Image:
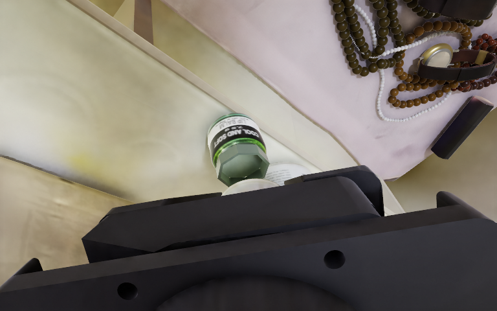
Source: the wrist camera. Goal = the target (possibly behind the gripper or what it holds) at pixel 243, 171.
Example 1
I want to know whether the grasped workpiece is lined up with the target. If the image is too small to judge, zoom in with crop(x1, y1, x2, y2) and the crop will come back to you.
crop(190, 110, 310, 230)
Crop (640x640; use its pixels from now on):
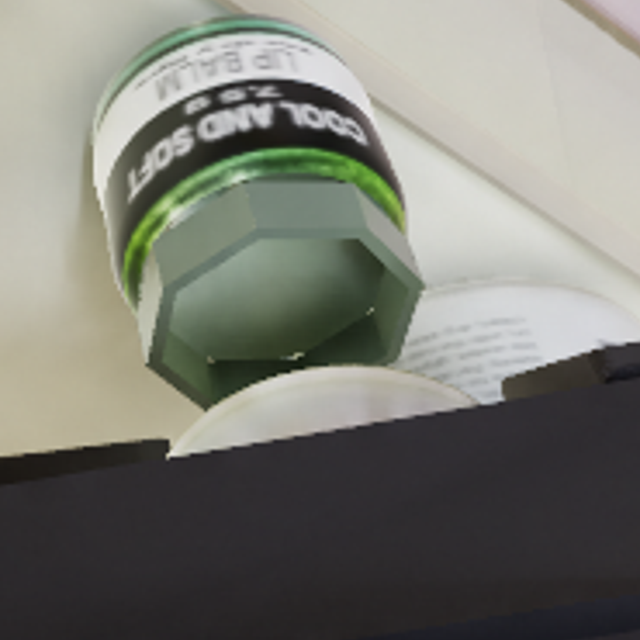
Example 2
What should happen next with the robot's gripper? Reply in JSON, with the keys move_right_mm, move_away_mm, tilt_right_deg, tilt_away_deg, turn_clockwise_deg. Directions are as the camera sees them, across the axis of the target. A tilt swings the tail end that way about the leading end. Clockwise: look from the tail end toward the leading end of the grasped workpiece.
{"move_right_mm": -0.3, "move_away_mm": 0.3, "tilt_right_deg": 8, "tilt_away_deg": 8, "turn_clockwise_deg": 0}
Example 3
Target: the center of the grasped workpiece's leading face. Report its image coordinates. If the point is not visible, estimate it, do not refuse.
(340, 502)
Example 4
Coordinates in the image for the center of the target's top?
(285, 324)
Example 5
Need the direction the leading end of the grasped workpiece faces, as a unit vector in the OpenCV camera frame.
[-0.06, -0.62, 0.78]
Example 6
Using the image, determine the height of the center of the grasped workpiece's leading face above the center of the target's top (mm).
21.6 mm
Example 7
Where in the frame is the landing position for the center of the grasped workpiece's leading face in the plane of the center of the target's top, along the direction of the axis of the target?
(288, 322)
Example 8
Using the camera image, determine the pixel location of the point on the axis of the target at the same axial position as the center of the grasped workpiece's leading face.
(337, 504)
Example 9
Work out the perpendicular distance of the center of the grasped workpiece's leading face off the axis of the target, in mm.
0.4 mm
